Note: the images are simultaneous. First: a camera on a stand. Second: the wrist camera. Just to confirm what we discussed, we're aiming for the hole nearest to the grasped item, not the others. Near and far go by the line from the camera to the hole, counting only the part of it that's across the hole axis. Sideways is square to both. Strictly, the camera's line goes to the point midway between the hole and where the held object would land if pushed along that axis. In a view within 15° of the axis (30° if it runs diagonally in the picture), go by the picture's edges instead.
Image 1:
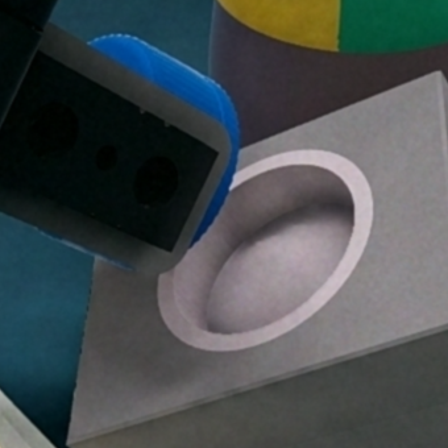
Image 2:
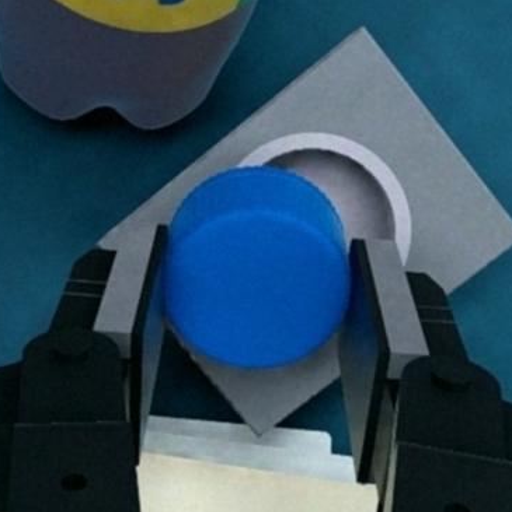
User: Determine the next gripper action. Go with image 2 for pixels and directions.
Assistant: Tilt the grasped item's tail end 19.0 deg toward the top of the picture, pivoting on its leading end. Move the grasped item 10.5 mm right. Then guide it straight in.

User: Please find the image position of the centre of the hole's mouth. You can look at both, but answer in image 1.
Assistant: [261, 246]

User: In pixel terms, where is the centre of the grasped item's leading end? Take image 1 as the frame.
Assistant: [163, 173]

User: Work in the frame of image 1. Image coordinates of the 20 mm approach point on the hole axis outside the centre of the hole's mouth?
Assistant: [190, 162]

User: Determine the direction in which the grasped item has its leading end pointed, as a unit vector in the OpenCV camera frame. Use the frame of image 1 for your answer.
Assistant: [0.65, 0.26, 0.71]

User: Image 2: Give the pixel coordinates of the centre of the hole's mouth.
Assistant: [310, 233]

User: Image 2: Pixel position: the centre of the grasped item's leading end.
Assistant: [255, 247]

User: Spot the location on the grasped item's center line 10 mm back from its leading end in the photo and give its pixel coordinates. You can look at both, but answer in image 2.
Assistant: [256, 274]

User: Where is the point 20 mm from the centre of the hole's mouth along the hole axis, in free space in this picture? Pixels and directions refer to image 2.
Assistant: [318, 249]

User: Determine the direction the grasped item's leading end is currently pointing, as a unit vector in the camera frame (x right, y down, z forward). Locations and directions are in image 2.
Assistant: [0.04, -0.50, 0.87]

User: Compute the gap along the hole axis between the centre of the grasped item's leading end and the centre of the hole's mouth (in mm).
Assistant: 15.0 mm

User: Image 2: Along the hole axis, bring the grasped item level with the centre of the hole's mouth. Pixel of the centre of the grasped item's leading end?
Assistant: [255, 235]

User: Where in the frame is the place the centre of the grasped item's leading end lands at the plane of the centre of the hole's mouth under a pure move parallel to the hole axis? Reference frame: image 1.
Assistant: [216, 232]

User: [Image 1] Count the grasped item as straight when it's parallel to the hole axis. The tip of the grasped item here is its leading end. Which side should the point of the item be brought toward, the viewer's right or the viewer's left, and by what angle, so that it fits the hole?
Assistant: The viewer's left, 17.9°

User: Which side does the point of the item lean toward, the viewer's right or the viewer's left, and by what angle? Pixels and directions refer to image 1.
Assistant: The viewer's right, 17.9°
